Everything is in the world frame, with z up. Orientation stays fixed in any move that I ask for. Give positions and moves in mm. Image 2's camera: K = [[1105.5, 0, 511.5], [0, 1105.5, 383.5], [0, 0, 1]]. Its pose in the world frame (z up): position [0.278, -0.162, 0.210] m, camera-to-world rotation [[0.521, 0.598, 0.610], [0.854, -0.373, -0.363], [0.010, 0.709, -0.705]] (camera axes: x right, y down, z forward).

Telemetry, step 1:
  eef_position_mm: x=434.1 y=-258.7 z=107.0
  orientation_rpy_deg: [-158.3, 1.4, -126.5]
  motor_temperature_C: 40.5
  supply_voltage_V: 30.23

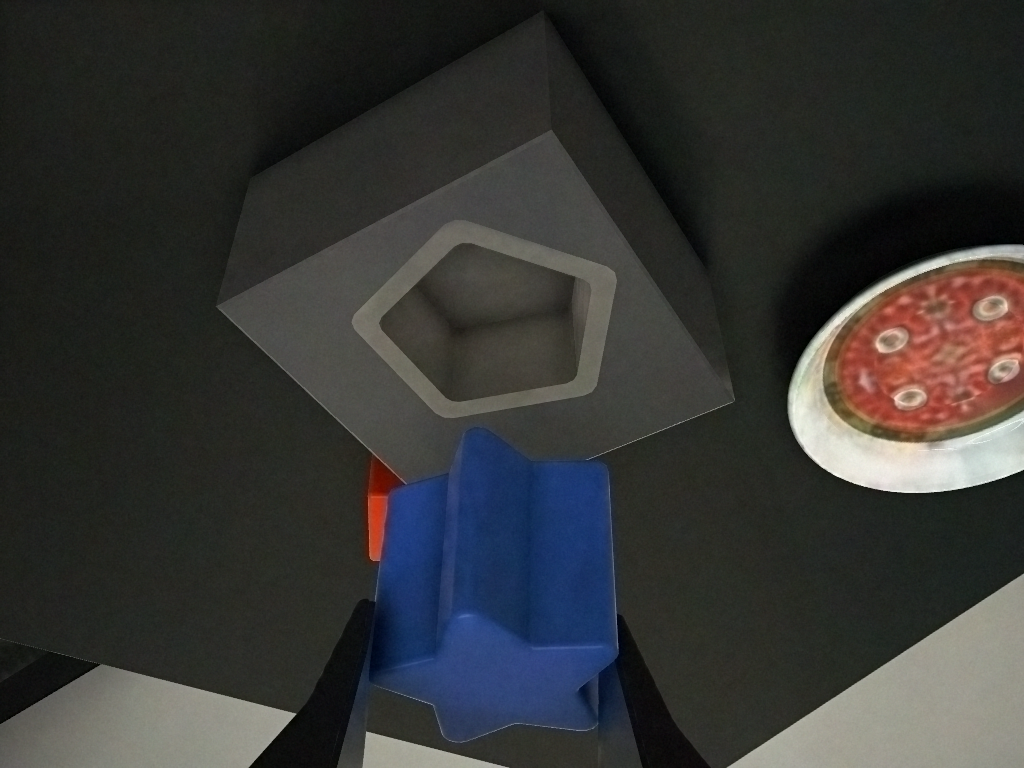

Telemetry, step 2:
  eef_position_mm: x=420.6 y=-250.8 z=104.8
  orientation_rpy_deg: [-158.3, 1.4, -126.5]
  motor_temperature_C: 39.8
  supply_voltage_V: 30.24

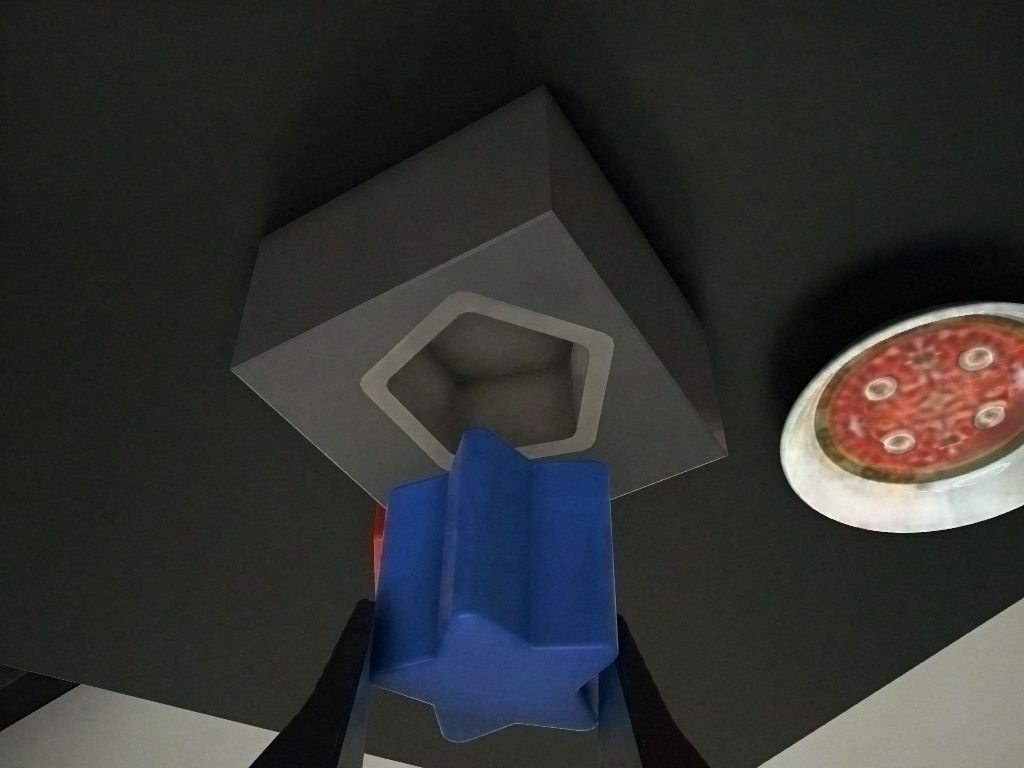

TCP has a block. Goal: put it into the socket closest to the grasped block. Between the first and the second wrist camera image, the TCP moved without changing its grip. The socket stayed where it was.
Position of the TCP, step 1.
x=434.1 y=-258.7 z=107.0
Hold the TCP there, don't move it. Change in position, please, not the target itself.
x=0.0 y=0.0 z=0.0
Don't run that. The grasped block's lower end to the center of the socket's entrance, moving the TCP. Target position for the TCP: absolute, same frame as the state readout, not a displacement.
x=419.5 y=-252.5 z=74.8
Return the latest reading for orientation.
[-158.3, 1.4, -126.5]
